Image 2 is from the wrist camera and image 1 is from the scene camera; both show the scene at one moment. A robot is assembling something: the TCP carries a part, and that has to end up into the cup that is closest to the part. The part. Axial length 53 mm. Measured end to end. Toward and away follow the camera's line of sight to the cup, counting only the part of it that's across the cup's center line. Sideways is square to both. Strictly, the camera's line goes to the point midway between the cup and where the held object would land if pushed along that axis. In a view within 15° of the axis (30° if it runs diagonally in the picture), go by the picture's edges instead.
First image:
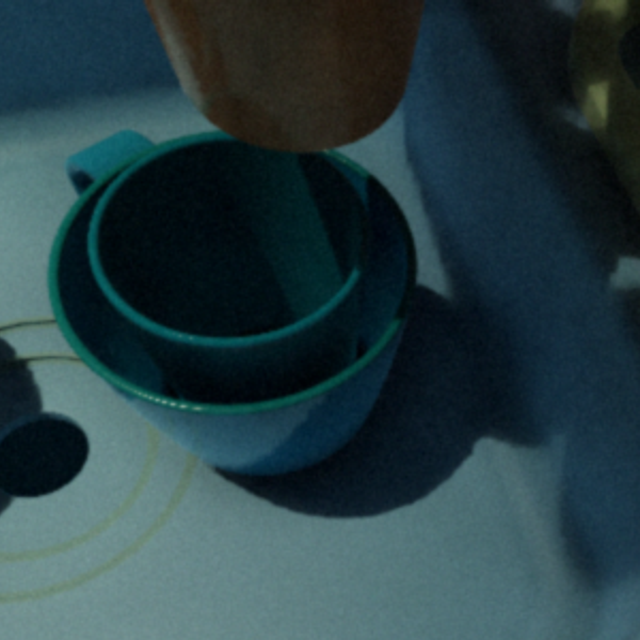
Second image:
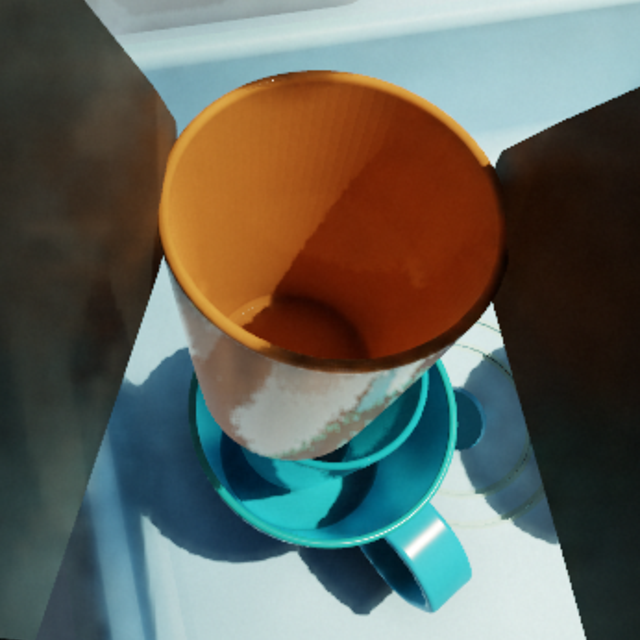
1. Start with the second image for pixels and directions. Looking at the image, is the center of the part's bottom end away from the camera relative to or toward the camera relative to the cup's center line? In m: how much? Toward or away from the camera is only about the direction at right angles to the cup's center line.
Toward, 0.0134 m
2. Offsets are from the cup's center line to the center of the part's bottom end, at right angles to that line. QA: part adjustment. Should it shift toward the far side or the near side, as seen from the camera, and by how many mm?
Far side, 13.4 mm
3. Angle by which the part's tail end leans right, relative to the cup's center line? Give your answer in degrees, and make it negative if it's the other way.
-3
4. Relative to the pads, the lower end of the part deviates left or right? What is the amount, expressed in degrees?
Left, 2 deg
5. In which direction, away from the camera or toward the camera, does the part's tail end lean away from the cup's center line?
Away
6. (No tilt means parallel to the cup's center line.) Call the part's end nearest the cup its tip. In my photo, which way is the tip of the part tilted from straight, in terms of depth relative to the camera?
Toward the camera
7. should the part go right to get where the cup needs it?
yes
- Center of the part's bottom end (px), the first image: [296, 68]
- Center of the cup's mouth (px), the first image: [234, 231]
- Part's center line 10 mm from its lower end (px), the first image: [290, 10]
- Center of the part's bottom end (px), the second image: [288, 375]
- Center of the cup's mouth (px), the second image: [329, 368]
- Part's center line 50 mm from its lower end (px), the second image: [332, 216]
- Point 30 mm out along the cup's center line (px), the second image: [359, 312]
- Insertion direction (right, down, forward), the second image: [-0.08, 0.40, 0.91]
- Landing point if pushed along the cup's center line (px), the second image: [273, 411]
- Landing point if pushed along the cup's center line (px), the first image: [310, 183]
